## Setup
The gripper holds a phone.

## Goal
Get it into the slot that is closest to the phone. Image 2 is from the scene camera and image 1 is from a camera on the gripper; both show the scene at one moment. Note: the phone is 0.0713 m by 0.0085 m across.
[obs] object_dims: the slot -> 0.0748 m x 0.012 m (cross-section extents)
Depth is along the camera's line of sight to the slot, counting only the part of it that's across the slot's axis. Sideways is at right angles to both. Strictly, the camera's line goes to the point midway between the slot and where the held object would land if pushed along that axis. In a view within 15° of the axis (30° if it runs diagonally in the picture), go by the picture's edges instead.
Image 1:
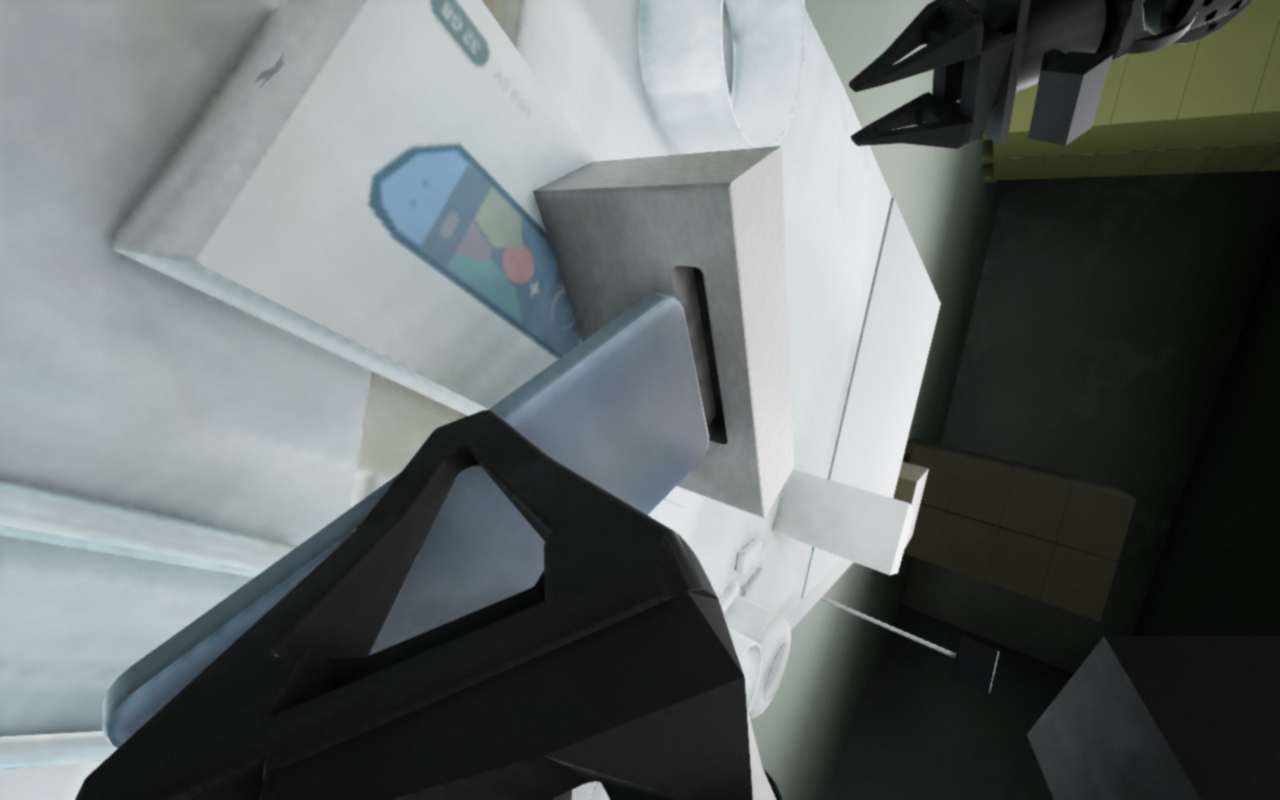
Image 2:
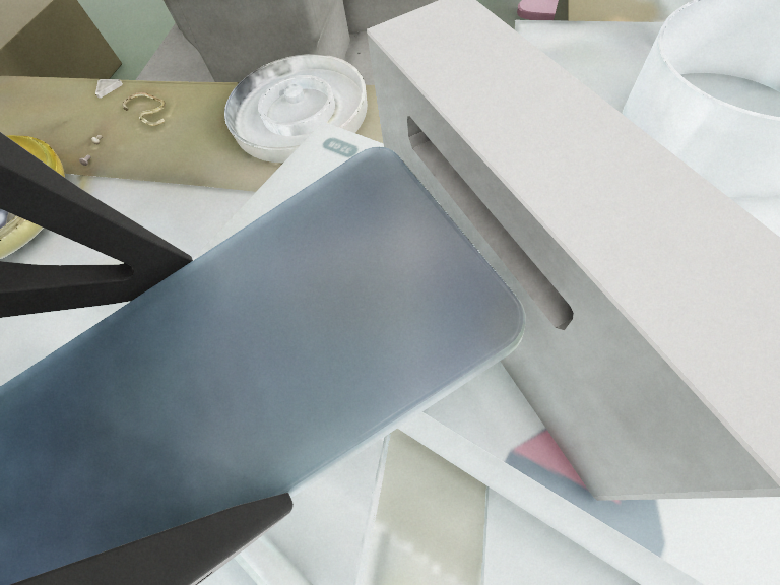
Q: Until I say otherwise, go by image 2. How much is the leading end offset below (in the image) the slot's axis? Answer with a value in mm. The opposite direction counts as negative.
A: 0
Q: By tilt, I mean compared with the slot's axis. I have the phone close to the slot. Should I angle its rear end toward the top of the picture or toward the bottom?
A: Top
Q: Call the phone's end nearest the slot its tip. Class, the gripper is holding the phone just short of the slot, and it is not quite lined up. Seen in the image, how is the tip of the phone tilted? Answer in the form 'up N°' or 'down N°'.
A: up 7°
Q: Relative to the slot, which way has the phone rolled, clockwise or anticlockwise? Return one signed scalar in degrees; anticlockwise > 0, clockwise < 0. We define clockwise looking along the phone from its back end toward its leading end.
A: -1
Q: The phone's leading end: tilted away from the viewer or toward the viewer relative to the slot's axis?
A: toward
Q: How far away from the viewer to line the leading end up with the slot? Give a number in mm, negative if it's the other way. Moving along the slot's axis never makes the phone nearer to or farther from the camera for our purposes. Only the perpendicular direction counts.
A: 0
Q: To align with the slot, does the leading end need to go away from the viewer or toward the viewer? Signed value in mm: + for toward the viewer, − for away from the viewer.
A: 0
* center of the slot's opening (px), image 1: x=701, y=365
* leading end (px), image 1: x=691, y=375
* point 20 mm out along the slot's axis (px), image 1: x=672, y=398
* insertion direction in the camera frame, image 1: [0.56, -0.59, 0.58]
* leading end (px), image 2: x=452, y=222
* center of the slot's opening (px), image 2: x=475, y=211
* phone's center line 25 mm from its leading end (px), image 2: x=372, y=274
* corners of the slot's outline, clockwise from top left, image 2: x=406, y=112, x=576, y=313, x=561, y=335, x=409, y=144
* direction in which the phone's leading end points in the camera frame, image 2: [0.84, -0.55, 0.00]
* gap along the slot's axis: 7 mm
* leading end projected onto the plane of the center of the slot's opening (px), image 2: x=474, y=212
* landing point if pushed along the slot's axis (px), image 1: x=700, y=364
